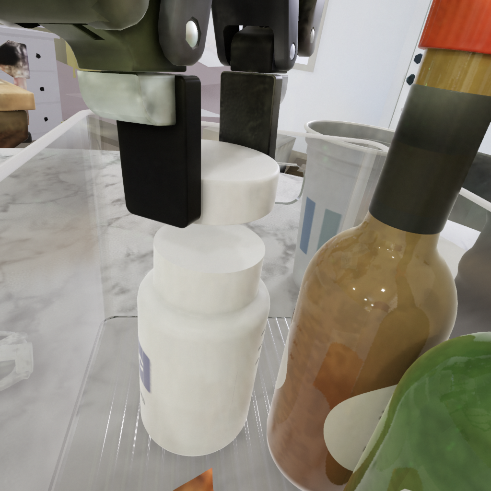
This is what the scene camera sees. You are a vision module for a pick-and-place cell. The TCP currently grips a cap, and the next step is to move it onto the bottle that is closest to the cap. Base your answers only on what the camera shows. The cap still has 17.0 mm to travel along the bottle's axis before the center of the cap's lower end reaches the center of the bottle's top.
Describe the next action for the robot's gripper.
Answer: Move the cap 3 mm right and 2 mm toward the camera. Then push it straight on.

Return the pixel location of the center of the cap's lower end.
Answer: (207, 195)

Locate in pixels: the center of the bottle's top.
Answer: (210, 241)

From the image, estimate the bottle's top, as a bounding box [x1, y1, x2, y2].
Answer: [153, 217, 265, 272]

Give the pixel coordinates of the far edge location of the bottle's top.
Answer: (212, 217)

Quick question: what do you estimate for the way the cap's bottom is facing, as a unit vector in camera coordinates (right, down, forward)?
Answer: [-0.13, 0.86, 0.49]

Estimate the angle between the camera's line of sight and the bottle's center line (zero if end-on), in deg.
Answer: 61 degrees

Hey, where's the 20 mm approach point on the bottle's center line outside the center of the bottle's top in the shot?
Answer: (215, 190)

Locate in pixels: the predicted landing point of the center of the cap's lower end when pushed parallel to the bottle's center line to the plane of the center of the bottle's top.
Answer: (203, 238)

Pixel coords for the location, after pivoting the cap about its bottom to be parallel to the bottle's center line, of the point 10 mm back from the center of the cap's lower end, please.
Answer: (209, 167)
